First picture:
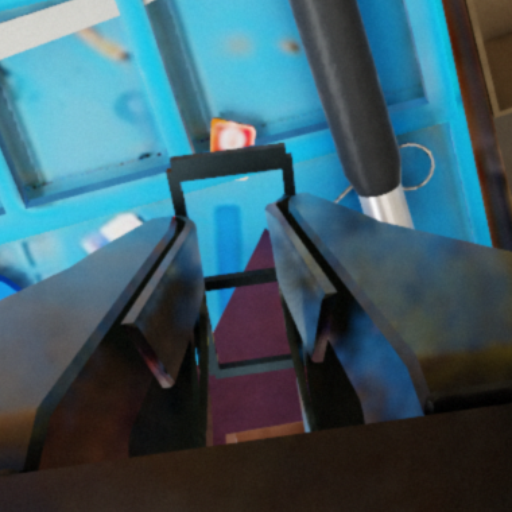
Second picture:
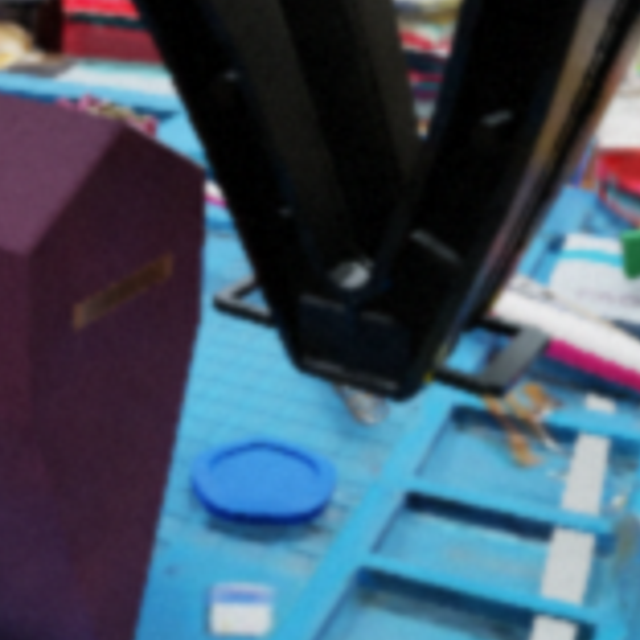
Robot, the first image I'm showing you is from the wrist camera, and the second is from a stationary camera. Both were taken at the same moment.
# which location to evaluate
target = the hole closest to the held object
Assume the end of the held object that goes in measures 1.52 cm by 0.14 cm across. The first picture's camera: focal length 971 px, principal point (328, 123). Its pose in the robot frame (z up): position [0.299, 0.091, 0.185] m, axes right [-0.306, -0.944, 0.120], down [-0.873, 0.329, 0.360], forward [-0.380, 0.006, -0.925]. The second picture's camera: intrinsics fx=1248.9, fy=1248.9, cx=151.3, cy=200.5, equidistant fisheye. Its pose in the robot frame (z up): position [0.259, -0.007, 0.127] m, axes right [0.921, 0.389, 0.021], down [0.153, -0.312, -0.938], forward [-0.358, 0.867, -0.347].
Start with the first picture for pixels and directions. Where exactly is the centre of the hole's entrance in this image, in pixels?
(290, 429)

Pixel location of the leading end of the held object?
(261, 369)

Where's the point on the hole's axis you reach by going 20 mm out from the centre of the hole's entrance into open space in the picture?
(272, 314)

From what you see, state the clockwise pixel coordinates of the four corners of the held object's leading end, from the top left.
(210, 373), (311, 359), (312, 365), (210, 379)

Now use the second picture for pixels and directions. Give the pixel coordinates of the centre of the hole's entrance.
(125, 289)

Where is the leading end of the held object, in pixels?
(243, 282)

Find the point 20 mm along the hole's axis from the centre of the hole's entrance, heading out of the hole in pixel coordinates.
(279, 336)

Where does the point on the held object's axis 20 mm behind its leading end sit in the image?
(411, 331)

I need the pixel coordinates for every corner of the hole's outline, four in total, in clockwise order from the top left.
(81, 303), (165, 257), (164, 276), (81, 324)

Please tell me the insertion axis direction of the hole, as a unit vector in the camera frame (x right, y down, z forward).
[-0.83, -0.21, 0.52]

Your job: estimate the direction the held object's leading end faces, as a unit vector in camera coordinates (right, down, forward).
[-0.82, -0.22, 0.53]

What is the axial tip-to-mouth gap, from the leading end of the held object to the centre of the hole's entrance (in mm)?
14.0

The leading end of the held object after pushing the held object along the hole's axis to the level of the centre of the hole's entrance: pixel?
(138, 252)

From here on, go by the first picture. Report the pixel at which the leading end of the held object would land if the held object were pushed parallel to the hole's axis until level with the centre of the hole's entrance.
(275, 449)

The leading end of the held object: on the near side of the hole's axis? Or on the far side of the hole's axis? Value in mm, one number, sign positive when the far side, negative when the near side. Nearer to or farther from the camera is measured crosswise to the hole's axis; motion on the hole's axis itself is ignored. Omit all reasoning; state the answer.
-3.7

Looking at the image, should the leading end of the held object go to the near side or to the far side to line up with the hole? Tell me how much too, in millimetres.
3.7 mm to the far side

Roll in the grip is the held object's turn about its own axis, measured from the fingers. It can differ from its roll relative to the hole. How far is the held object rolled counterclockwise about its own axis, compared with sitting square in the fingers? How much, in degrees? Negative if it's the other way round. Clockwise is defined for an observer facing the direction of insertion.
-1

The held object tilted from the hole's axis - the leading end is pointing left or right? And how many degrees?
1° left
